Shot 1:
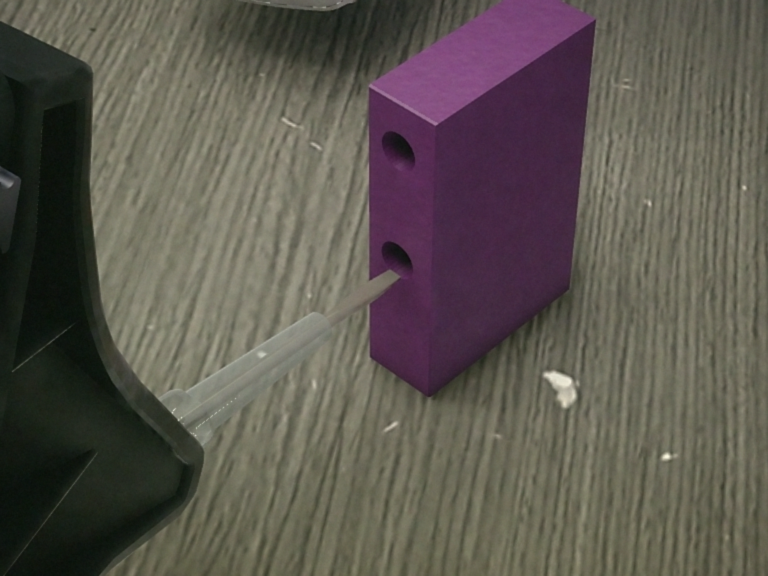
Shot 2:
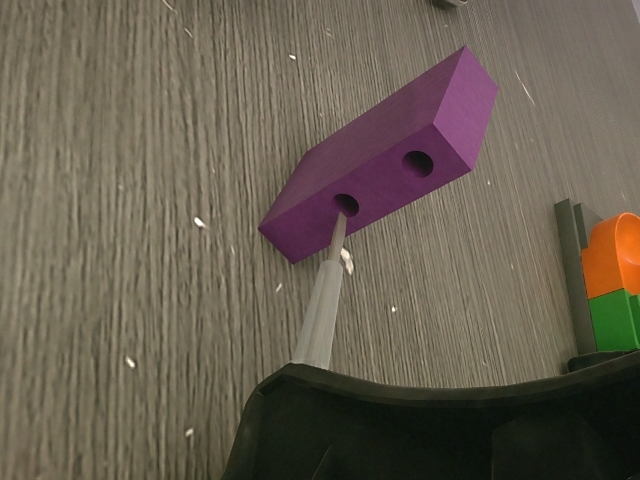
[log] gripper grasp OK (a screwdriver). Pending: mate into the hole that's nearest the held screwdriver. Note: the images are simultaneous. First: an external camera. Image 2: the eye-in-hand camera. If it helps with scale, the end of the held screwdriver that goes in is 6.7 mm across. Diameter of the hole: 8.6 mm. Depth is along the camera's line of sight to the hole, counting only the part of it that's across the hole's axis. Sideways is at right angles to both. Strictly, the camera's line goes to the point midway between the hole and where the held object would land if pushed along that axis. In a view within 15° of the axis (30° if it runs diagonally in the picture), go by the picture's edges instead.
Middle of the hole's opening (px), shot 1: (397, 260)
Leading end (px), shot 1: (395, 274)
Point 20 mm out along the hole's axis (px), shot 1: (325, 311)
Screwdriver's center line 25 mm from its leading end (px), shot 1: (314, 330)
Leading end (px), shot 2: (343, 215)
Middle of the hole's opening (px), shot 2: (345, 205)
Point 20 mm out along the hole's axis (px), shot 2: (322, 249)
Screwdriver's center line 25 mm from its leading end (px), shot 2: (330, 272)
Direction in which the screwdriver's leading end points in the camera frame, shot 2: [0.16, -0.63, 0.76]
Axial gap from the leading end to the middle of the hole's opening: 2 mm
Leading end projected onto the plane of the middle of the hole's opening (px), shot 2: (345, 210)
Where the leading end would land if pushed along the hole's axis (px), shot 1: (402, 268)
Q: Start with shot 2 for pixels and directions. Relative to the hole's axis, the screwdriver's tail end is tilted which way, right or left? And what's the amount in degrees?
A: Right, 9 degrees
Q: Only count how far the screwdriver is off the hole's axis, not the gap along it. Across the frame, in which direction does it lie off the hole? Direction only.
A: right
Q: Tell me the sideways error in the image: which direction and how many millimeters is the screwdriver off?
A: Right, 1 mm
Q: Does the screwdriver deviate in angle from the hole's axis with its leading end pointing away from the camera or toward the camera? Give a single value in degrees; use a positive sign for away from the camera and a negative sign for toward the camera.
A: 5
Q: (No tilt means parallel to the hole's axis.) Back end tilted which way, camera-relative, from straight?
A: Toward the camera.
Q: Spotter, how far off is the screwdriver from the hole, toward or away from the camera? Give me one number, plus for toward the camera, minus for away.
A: -2 mm
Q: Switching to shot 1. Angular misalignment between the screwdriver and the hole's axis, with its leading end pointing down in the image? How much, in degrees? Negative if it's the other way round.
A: 0
